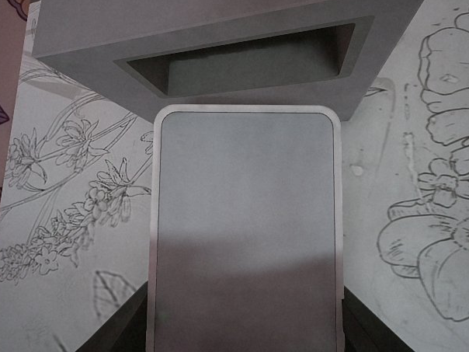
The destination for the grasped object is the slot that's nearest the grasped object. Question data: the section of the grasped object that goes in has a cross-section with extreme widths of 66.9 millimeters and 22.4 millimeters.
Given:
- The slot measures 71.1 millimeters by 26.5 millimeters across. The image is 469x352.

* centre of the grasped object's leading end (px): (246, 113)
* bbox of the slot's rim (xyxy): [124, 22, 356, 97]
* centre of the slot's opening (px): (236, 69)

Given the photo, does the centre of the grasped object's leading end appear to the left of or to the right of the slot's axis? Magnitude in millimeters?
4 mm right

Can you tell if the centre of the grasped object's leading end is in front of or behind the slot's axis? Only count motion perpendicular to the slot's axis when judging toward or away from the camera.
behind

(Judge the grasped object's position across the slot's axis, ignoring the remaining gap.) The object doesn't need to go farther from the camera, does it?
No, it doesn't.

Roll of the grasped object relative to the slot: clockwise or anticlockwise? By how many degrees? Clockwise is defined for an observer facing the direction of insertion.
14° clockwise

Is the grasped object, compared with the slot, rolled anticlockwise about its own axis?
no
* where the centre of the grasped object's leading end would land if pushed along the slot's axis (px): (246, 88)

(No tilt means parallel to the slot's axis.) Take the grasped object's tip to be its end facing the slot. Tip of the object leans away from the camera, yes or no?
No

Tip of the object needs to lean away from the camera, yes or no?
Yes
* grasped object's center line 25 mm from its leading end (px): (245, 174)

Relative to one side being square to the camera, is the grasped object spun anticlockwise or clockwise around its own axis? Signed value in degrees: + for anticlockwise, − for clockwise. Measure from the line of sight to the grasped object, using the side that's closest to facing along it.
-1

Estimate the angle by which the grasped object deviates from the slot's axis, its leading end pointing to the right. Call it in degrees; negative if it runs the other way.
0
